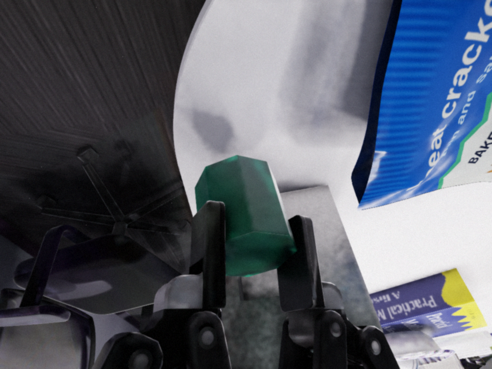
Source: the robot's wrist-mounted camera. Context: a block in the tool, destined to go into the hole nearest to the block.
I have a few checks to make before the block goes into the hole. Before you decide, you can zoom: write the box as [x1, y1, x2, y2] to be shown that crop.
[190, 140, 400, 350]
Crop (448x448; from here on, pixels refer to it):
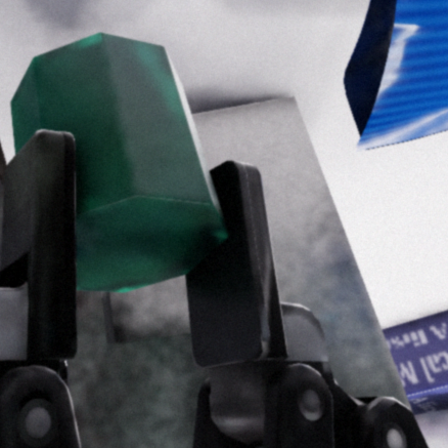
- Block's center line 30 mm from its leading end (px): [93, 139]
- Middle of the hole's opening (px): [169, 254]
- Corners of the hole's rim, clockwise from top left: [90, 198], [223, 175], [262, 320], [106, 347]
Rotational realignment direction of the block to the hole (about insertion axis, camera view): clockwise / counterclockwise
clockwise
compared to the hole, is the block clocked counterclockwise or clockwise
counterclockwise
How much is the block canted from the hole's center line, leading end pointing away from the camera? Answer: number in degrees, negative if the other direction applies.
0
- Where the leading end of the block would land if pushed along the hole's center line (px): [152, 262]
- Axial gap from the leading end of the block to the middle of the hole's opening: 35 mm
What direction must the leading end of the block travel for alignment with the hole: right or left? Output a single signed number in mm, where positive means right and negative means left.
5
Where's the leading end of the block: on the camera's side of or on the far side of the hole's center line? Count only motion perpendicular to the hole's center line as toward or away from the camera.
Camera's side
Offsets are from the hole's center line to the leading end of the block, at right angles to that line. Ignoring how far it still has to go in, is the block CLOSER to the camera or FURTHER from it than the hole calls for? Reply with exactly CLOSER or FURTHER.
CLOSER
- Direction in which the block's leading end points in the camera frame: [0.33, 0.55, 0.77]
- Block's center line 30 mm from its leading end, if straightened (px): [123, 130]
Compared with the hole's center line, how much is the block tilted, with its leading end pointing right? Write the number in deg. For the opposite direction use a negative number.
12
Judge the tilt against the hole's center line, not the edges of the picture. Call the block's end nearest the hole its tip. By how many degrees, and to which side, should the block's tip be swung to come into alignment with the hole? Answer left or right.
12 degrees, left
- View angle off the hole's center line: 24°
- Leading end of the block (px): [139, 202]
